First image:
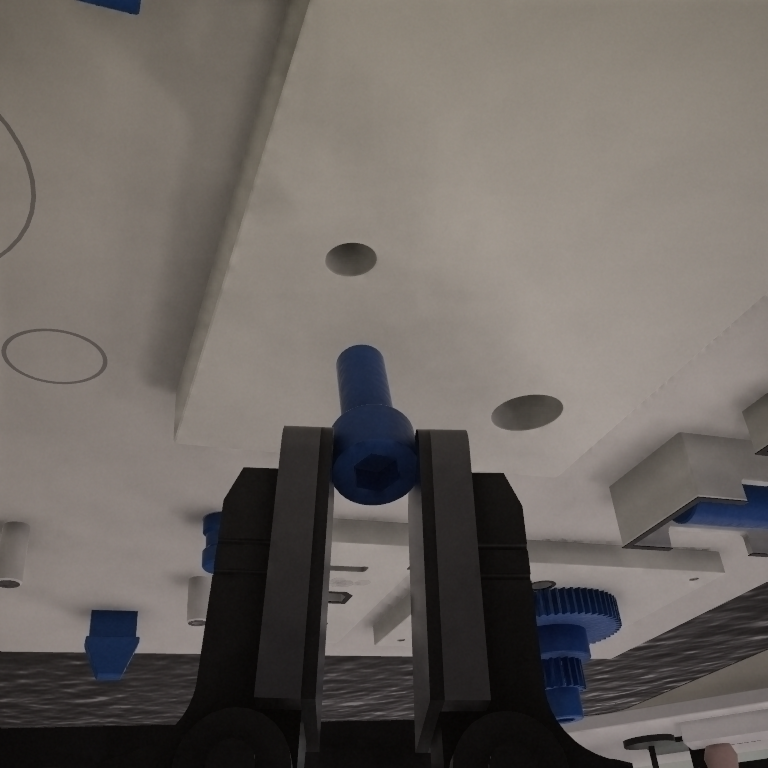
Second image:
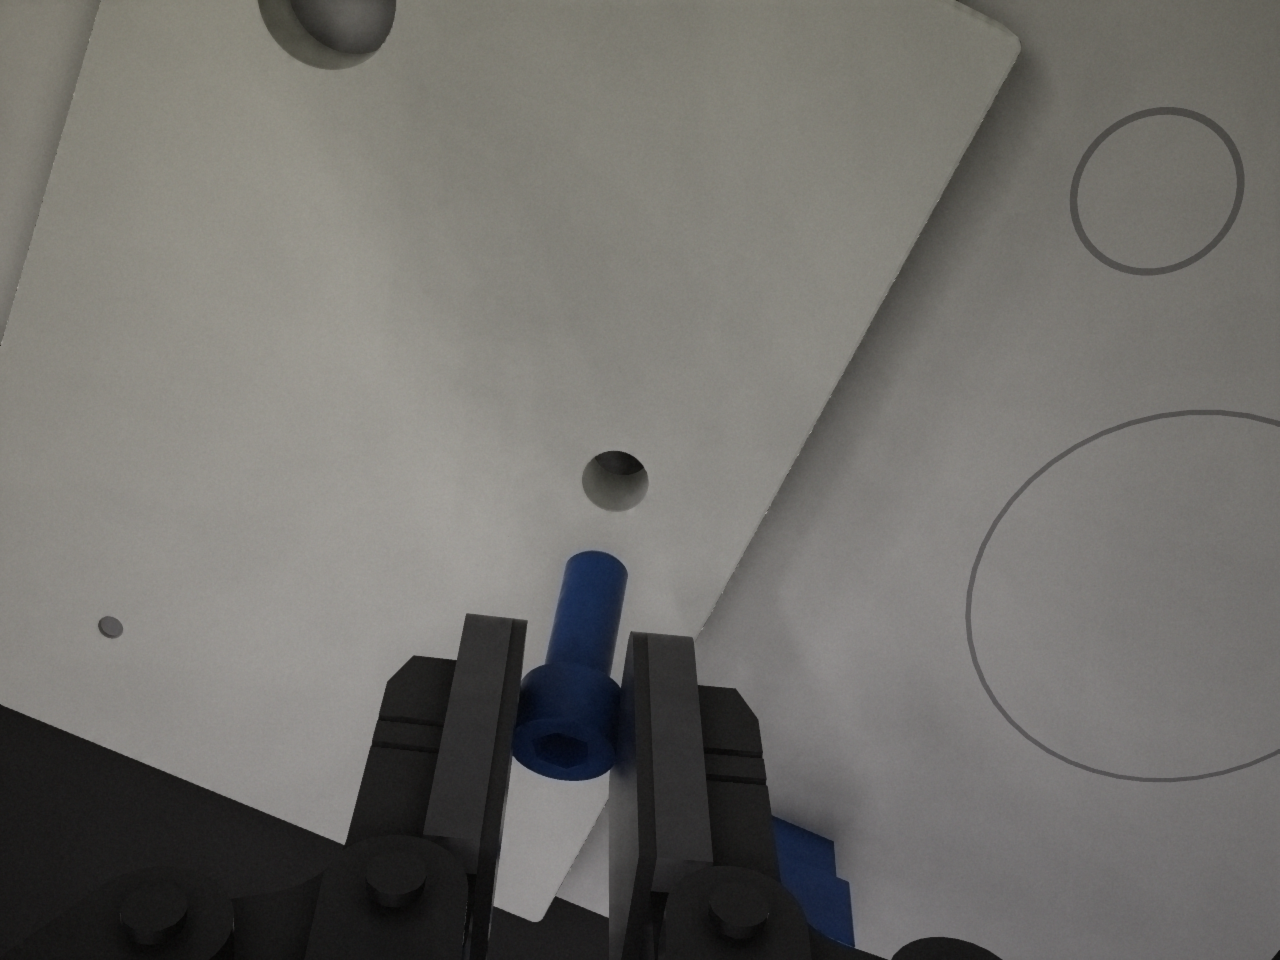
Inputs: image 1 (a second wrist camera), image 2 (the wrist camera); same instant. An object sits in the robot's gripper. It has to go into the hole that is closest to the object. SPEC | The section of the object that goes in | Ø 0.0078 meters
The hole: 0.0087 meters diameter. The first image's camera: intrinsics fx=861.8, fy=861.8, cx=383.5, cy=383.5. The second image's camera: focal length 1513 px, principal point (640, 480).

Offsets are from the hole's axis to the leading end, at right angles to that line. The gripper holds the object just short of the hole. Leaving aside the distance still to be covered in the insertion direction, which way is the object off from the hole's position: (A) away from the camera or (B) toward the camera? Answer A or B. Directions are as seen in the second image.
A
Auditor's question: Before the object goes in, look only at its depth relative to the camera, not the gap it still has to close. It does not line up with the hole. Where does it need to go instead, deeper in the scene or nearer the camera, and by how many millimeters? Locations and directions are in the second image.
Nearer the camera, 1.7 mm
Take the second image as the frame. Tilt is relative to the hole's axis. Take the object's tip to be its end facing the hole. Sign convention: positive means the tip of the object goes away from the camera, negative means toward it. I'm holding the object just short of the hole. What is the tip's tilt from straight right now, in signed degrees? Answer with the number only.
-22
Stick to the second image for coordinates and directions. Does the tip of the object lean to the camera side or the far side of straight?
It leans to the camera side, by 22°.
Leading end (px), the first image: (360, 363)
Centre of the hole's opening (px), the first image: (351, 260)
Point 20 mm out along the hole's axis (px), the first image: (358, 354)
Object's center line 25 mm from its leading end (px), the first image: (375, 465)
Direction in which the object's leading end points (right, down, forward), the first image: [-0.10, -0.58, 0.81]
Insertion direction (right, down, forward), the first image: [-0.08, -0.85, 0.53]
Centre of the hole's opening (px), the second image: (615, 482)
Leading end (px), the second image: (597, 569)
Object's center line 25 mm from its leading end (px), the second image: (564, 738)
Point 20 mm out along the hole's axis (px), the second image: (601, 547)
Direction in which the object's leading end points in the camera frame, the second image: [0.13, -0.72, 0.69]
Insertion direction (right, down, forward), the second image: [0.07, -0.40, 0.91]
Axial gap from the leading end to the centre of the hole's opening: 22.8 mm
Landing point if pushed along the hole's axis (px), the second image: (613, 493)
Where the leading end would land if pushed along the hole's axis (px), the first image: (351, 254)
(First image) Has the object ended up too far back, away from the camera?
No
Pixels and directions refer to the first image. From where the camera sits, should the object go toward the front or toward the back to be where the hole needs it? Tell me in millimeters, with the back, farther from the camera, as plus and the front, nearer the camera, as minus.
+1.7 mm
